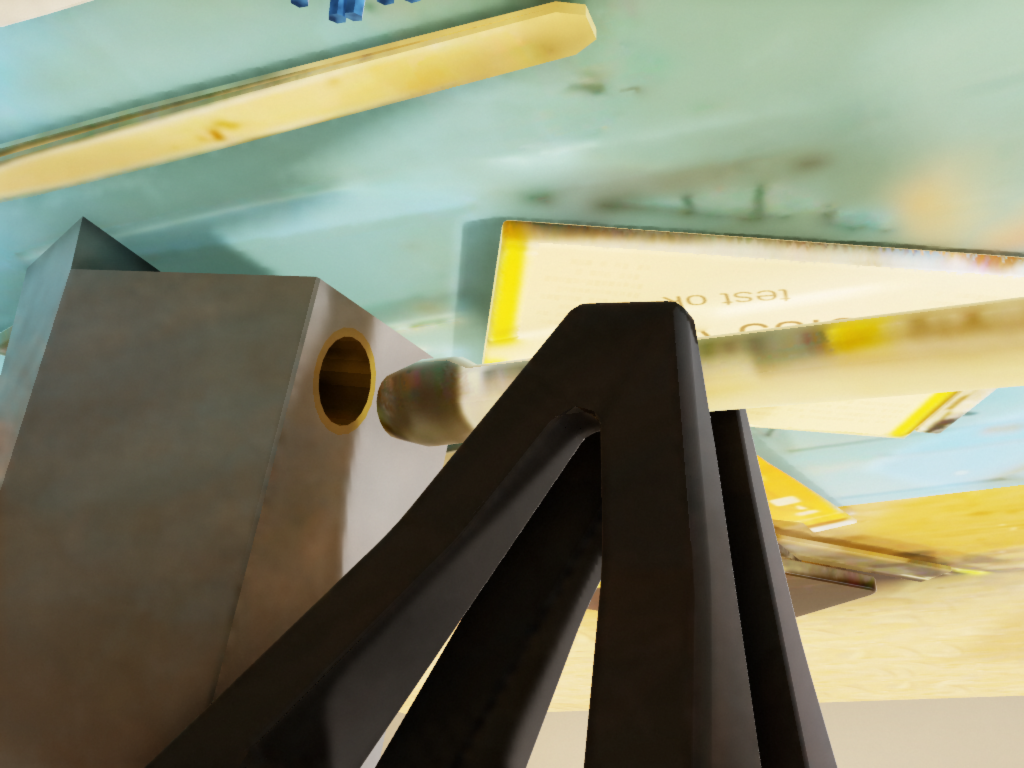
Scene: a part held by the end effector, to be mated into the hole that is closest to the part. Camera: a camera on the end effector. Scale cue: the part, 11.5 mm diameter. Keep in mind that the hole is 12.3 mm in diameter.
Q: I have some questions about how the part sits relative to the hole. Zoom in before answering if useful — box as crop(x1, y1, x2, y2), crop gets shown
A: crop(300, 210, 600, 510)
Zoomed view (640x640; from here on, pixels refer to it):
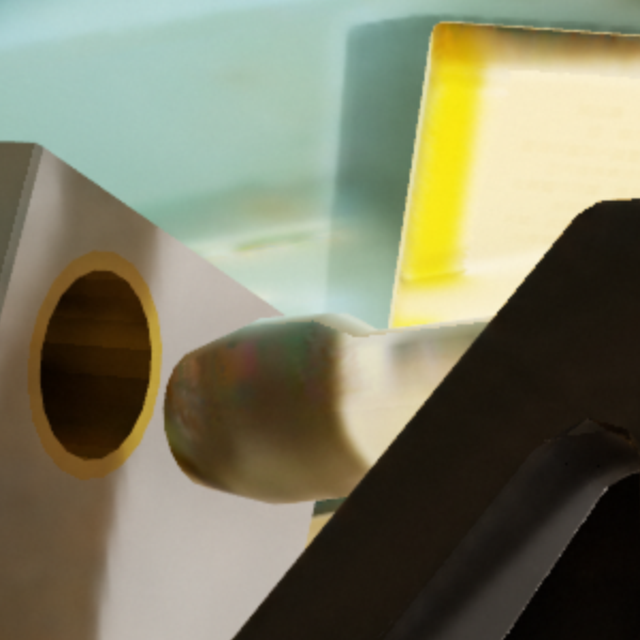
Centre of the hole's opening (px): (97,365)
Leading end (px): (210,418)
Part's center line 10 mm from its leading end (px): (337,404)
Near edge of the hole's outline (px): (40,359)
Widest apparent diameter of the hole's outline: 191 px
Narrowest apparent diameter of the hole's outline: 111 px
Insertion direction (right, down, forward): [-0.89, -0.07, 0.44]
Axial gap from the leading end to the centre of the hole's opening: 9 mm
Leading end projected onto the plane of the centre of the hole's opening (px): (93,407)
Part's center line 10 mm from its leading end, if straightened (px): (349,430)

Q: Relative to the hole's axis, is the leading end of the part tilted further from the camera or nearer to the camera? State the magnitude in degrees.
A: 8 deg further

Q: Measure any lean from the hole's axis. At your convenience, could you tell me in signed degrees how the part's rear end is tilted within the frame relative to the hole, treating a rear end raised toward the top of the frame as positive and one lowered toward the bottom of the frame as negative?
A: +9°
